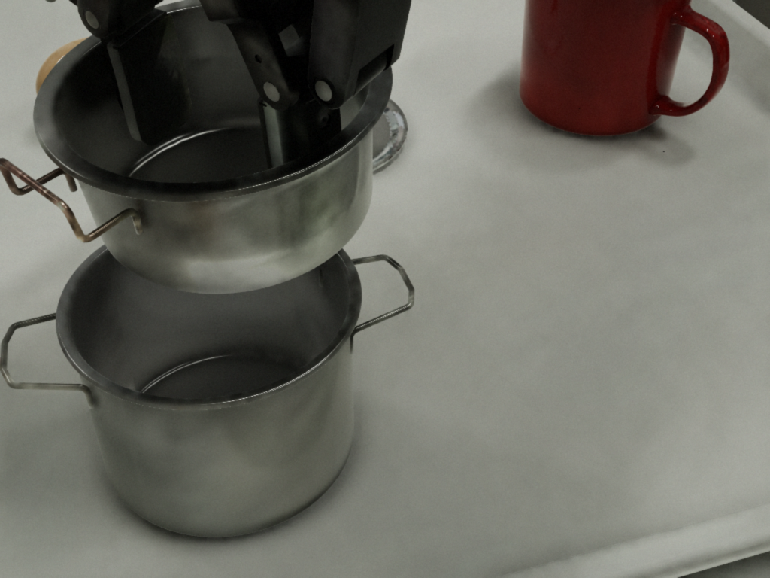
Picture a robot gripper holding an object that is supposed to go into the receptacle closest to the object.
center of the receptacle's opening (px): [210, 295]
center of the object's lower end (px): [237, 204]
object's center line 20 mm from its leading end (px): [227, 153]
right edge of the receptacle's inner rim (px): [349, 277]
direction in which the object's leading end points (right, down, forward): [0.05, 0.71, 0.70]
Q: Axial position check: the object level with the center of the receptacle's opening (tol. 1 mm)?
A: no
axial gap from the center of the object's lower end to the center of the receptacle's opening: 24 mm
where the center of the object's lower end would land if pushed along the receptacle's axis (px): [244, 264]
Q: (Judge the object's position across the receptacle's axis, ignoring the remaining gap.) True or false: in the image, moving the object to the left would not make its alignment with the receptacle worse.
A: True
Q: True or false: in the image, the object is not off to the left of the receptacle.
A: True
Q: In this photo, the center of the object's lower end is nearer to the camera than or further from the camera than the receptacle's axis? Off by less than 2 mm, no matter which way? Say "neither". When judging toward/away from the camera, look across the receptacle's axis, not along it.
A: further
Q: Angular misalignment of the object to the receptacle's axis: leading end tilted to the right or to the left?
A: right
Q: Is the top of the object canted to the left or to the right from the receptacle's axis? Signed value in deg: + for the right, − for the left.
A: -4
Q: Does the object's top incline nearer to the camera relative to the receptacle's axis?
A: yes
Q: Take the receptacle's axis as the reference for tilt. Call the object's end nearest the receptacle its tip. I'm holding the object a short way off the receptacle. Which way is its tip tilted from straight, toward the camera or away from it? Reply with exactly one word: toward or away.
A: away
